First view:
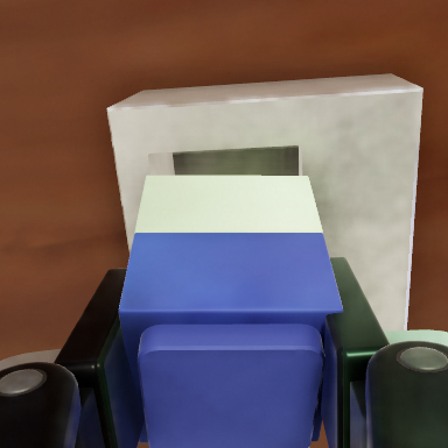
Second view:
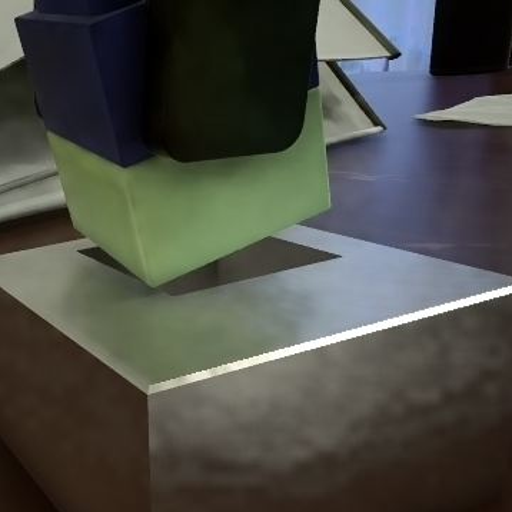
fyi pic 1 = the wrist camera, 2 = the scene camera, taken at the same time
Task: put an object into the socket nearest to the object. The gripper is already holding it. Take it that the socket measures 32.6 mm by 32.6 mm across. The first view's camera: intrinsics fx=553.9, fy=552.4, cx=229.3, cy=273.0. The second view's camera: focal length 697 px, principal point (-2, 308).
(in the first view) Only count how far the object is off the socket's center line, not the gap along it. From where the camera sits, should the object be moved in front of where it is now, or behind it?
in front
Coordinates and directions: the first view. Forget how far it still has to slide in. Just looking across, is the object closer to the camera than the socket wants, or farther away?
farther away
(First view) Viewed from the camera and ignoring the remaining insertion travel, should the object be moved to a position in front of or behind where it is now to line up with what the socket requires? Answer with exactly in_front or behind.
in_front
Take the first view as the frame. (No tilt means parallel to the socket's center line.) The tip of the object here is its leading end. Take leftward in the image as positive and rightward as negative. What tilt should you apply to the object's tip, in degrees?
-9°
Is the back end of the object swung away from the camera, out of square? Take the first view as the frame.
Yes
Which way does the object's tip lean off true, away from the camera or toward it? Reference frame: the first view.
Toward
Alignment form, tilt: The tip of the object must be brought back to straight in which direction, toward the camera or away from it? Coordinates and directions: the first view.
The tip must be brought back 13° away from the camera.
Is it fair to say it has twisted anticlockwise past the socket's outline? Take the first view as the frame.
No
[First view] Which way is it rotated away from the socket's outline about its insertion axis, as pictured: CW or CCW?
CW
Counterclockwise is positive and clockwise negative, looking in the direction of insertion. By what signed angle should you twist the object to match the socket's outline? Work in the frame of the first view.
+5°
